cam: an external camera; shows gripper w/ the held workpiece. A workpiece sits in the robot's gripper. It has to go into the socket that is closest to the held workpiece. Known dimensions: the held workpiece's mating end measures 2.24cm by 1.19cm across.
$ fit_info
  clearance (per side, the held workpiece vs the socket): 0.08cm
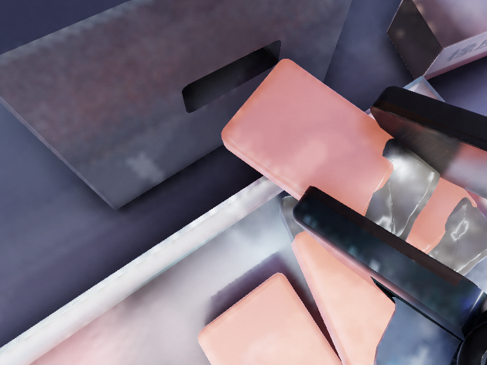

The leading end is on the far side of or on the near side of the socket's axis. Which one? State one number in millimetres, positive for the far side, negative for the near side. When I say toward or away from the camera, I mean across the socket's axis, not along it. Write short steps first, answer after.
Leading end at [252, 98], socket at [234, 75]
Gap along the axis ≈ 6.5 mm
Pushed straight in, it lands at [235, 76]
Its miss has a component of 1.5 px to the far side
Scale that way ≈ 1.81 px/mm
Offset = 1.5 / 1.81 = 0.8 mm
Answer: 0.8

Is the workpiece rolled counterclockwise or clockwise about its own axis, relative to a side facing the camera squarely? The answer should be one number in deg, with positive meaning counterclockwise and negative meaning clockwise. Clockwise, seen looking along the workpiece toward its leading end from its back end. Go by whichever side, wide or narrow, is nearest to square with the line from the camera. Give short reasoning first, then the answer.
Across its leading end, its midline runs from [219, 139] to [283, 60]
Square to the camera, that would run from [220, 141] to [283, 57]
So it's rolled about 12° clockwise
Answer: -12

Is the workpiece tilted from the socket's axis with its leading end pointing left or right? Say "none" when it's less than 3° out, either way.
left

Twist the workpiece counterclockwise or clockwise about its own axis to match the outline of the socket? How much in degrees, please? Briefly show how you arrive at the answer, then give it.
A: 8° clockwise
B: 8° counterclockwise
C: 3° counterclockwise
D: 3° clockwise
Across its leading end, its midline runs from [219, 139] to [283, 60]
Matched to the socket, that would run from [218, 138] to [282, 63]
So it's rolled about 8° counterclockwise
Answer: A

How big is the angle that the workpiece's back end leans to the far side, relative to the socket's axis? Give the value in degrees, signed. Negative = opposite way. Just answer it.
9

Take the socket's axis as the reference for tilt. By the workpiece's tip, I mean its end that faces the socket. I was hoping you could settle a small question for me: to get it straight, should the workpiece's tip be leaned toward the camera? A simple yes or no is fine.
No
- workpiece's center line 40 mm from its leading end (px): [403, 207]
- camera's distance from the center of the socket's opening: 10.5 cm
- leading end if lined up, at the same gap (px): [251, 97]
